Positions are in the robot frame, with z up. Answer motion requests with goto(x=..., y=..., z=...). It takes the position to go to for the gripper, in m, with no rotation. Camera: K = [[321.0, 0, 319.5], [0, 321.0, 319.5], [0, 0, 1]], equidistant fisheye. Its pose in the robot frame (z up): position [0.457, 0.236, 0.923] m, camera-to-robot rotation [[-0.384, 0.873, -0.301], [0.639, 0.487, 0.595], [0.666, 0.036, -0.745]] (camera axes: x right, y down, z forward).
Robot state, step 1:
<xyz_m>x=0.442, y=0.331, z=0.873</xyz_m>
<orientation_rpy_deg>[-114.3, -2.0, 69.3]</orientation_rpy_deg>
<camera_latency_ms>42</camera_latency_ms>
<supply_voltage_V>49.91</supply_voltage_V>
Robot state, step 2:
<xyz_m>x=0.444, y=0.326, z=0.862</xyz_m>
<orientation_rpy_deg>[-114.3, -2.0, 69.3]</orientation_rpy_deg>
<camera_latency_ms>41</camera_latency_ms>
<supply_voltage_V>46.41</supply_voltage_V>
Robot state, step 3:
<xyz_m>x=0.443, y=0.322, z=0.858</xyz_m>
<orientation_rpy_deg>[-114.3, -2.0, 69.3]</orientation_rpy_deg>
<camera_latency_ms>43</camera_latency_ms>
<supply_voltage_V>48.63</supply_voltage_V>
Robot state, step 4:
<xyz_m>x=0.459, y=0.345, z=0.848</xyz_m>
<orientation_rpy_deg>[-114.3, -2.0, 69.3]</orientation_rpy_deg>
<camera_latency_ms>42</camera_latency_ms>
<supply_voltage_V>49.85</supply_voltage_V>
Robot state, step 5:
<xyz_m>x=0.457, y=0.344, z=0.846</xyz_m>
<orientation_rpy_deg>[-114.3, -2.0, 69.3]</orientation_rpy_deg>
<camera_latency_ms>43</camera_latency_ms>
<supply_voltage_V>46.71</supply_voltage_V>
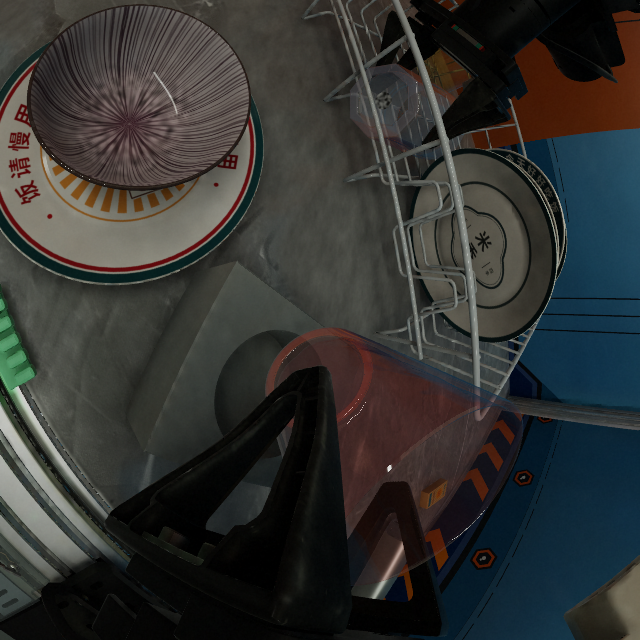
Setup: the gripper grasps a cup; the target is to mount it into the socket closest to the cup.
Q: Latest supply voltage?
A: 46.71 V

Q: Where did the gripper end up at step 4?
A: x=0.459, y=0.345, z=0.848

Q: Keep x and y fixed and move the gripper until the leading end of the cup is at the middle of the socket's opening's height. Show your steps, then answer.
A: Now at x=0.457, y=0.344, z=0.846
Move by x=0.000, y=0.000, z=-0.013
x: 0.457 + 0.000 = 0.457
y: 0.344 + 0.000 = 0.344
z: 0.846 - 0.013 = 0.833
Final answer: goto(x=0.457, y=0.344, z=0.833)

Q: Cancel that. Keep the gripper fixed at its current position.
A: goto(x=0.457, y=0.344, z=0.846)
